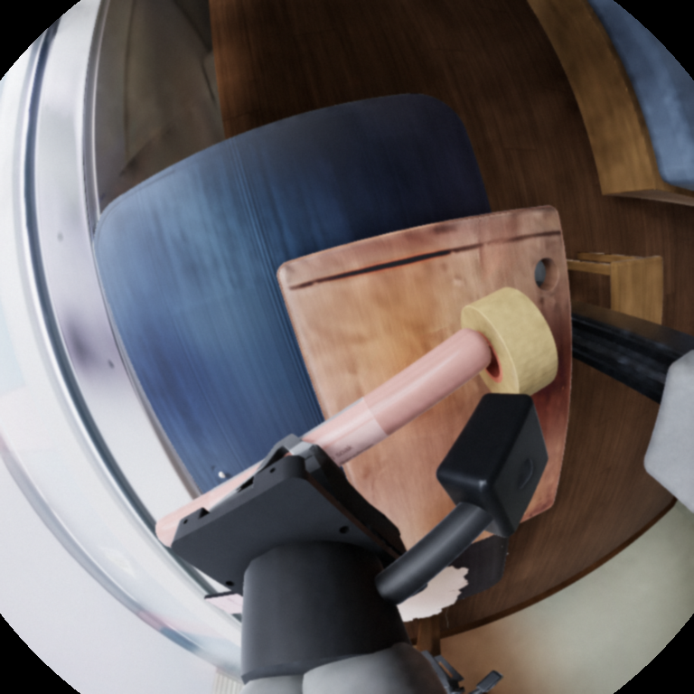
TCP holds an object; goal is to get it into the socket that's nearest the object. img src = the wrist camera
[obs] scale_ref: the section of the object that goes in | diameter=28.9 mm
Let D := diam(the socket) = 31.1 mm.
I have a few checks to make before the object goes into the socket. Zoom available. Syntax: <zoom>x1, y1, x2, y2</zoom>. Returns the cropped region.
<zoom>310, 210, 530, 430</zoom>
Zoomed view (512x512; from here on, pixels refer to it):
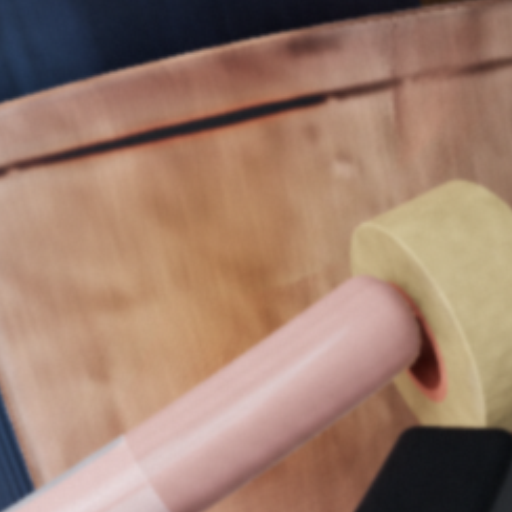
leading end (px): x=402, y=305
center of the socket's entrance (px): x=411, y=342
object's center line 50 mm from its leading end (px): x=255, y=412
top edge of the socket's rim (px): x=388, y=294
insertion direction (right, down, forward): [0.90, -0.43, -0.07]
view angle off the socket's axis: 71°
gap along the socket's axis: 2.2 mm
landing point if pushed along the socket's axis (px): x=409, y=302
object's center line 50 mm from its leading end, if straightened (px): x=240, y=386
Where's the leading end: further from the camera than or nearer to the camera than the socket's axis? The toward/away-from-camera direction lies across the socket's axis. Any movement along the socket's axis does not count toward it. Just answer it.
nearer
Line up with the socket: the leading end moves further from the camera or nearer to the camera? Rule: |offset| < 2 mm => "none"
further
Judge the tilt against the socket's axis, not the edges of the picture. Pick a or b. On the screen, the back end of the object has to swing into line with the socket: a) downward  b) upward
b
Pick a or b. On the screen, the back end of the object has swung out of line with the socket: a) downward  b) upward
a
